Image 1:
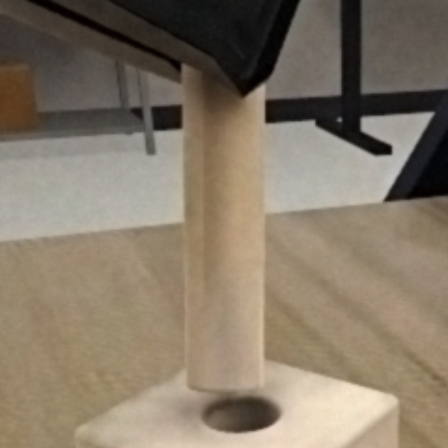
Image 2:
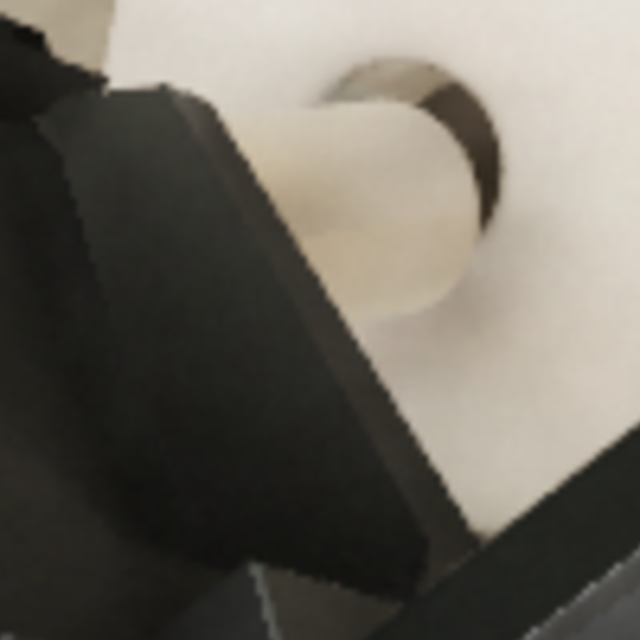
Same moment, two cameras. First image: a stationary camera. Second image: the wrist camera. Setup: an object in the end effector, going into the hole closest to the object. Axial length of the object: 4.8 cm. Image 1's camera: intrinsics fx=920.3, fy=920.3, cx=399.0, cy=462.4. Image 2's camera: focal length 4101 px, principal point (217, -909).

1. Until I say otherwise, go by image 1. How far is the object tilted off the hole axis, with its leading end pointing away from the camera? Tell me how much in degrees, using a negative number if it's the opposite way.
-18
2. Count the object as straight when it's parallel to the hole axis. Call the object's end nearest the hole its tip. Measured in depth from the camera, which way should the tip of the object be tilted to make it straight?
Away from the camera
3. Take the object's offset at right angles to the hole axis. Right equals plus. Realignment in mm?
1.8 mm
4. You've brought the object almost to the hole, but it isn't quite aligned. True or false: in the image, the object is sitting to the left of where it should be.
True
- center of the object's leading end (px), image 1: (225, 388)
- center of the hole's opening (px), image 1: (241, 412)
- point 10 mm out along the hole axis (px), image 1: (236, 337)
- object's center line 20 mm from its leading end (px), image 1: (224, 219)
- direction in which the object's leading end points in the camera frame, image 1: [-0.04, 0.98, 0.22]
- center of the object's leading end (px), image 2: (393, 206)
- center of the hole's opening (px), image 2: (398, 166)
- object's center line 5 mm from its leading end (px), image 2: (334, 215)
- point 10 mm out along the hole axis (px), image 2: (345, 161)
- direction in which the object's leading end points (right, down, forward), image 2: [0.55, 0.14, 0.83]
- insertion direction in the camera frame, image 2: [0.27, 0.27, 0.93]
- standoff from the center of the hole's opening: 3.2 mm
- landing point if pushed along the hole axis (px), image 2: (409, 207)
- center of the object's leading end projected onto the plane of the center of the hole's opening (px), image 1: (226, 411)
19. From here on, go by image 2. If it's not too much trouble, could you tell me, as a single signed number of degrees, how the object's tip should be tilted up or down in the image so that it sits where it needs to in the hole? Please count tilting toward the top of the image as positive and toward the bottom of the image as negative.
-5°
